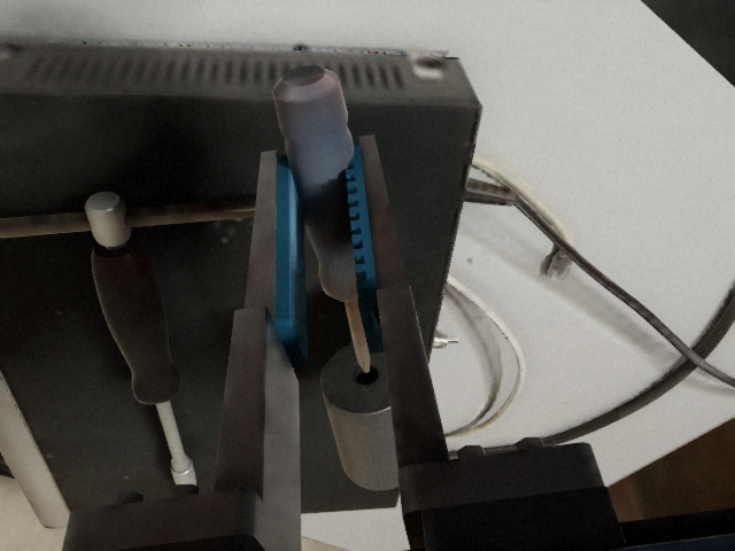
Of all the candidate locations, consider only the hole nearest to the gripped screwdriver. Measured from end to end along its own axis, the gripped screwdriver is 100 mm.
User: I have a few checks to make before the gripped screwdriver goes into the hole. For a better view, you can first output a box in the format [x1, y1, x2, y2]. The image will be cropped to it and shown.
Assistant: [300, 290, 430, 420]
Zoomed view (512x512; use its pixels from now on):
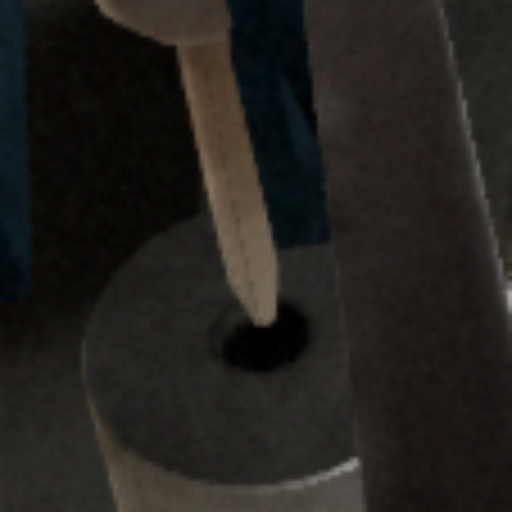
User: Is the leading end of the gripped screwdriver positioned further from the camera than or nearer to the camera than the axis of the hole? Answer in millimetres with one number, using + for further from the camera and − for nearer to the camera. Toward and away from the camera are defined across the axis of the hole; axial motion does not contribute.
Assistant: -2.3
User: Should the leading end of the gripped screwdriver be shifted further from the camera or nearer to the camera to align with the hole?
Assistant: Further
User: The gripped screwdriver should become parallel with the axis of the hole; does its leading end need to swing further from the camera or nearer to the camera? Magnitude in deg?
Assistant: 1° nearer
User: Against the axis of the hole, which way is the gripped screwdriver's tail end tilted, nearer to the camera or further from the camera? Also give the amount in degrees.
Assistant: 1° nearer
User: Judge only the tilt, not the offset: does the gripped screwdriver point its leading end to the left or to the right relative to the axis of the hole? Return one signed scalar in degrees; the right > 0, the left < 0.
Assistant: 1
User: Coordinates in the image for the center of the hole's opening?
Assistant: (262,335)
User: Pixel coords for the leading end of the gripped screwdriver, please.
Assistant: (263,319)
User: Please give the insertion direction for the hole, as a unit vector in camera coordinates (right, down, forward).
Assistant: [0.12, 0.73, 0.67]
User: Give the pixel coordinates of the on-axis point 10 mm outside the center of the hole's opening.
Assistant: (247,255)
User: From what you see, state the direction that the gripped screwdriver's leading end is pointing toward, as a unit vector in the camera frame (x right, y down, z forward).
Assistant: [0.13, 0.71, 0.69]
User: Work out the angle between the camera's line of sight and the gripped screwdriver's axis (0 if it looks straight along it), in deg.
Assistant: 38
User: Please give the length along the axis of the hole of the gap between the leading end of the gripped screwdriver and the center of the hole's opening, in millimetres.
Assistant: 4.7
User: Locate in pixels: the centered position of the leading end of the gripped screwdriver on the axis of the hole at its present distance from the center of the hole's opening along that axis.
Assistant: (255,298)
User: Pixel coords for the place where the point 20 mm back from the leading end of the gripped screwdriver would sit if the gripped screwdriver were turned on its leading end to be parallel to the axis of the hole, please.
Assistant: (231,149)
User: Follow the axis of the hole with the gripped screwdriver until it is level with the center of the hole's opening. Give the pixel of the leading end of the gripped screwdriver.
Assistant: (270,356)
